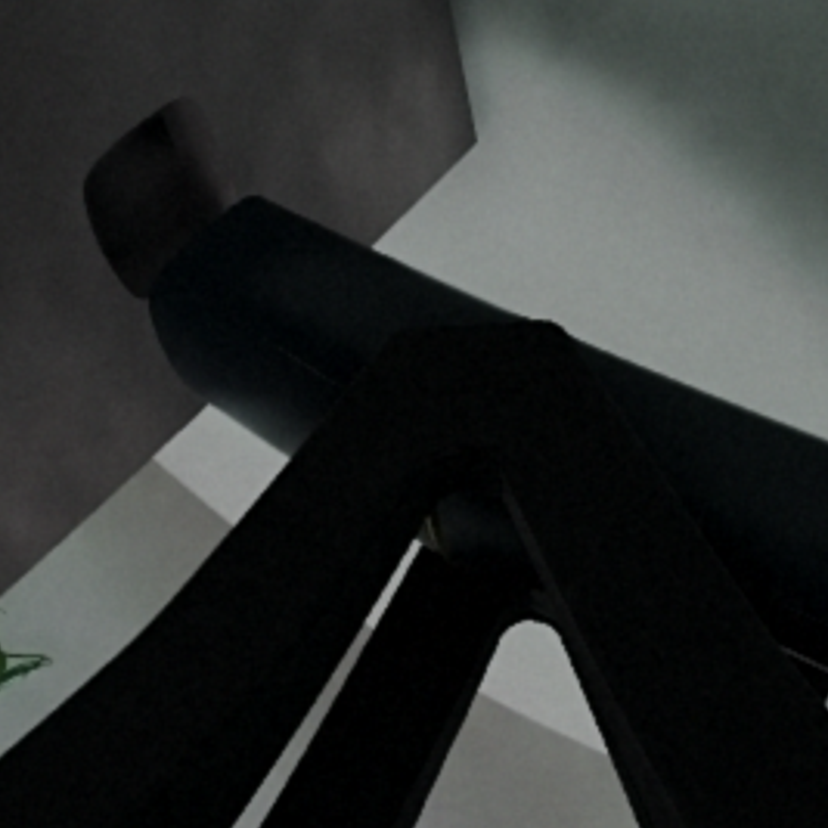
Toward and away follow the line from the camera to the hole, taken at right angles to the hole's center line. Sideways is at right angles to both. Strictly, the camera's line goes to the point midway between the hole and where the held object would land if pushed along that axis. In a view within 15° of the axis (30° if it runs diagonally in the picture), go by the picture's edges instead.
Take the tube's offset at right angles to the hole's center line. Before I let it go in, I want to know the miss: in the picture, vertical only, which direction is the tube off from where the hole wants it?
Down
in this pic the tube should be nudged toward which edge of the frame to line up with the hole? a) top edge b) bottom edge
a
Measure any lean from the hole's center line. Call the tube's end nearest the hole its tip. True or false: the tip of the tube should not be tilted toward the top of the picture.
True
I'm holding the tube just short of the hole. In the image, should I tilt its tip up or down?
Down
